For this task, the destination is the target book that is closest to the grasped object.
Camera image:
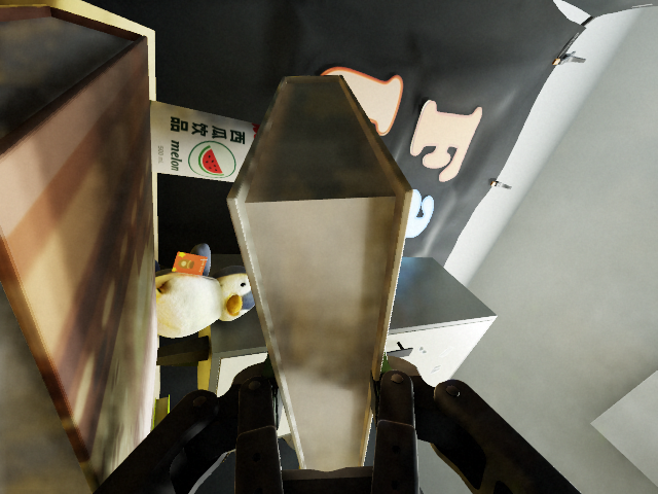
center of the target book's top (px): [141, 330]
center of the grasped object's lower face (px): [294, 292]
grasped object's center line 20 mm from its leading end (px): [323, 290]
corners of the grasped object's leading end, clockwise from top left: [282, 76], [306, 308], [305, 488], [224, 198]
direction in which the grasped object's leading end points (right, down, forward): [-1.00, 0.05, -0.03]
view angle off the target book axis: 85 degrees
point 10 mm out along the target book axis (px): [162, 328]
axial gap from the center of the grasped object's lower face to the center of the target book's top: 90 mm
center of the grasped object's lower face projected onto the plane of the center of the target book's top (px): [141, 299]
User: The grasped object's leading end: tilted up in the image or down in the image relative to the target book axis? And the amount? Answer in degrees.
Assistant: 1 degree up
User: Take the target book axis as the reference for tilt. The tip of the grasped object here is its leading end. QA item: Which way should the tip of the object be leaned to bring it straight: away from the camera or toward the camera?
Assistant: The tip should be leaned 26° toward the camera.
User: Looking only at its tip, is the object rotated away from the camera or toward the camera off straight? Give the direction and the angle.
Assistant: Away from the camera, 26°
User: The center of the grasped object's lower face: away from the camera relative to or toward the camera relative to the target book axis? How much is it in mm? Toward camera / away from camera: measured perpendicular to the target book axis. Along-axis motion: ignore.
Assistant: Hard to tell from this view: somewhere between 25 mm toward and 6 mm toward. I'd look again from closer, or from another side.
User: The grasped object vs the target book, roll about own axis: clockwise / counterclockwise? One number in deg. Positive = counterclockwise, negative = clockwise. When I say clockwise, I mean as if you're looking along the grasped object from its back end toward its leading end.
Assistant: 1
